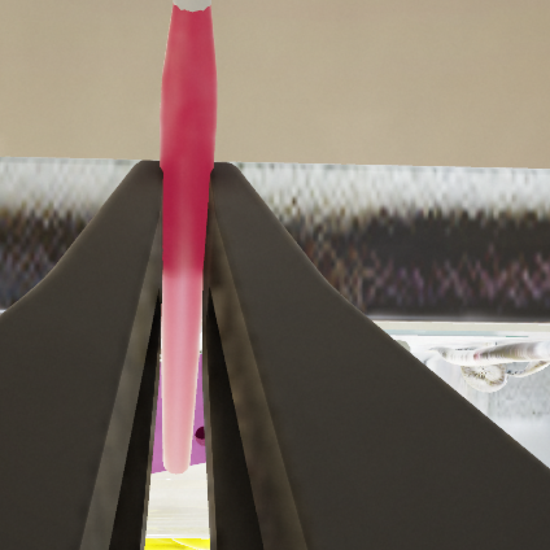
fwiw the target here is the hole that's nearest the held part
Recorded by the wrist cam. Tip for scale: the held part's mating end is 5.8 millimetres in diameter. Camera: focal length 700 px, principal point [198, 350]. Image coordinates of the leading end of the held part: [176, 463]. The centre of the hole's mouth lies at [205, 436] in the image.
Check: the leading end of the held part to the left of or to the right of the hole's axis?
Left
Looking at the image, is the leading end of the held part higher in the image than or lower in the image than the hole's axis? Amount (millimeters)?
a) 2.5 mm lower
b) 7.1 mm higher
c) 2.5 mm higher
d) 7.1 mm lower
c
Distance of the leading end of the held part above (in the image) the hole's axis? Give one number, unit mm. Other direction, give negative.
2.5
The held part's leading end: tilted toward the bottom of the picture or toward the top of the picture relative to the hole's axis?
Down
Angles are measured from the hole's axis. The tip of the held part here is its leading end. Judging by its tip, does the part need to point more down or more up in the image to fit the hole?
up
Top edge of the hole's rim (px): [205, 425]
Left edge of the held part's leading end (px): [163, 463]
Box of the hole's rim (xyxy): [194, 425, 215, 446]
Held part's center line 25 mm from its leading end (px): [178, 403]
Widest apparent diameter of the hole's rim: 21 px
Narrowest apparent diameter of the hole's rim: 20 px
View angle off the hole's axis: 7°
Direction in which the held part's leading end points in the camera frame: [-0.04, 0.56, 0.83]
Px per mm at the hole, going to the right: 3.2
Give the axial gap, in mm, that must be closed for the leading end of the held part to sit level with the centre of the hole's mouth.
Hard to tell from nearly end-on: roughly 71 to 94 mm. A side view would help.
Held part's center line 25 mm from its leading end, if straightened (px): [178, 485]
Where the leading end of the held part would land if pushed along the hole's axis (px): [174, 428]
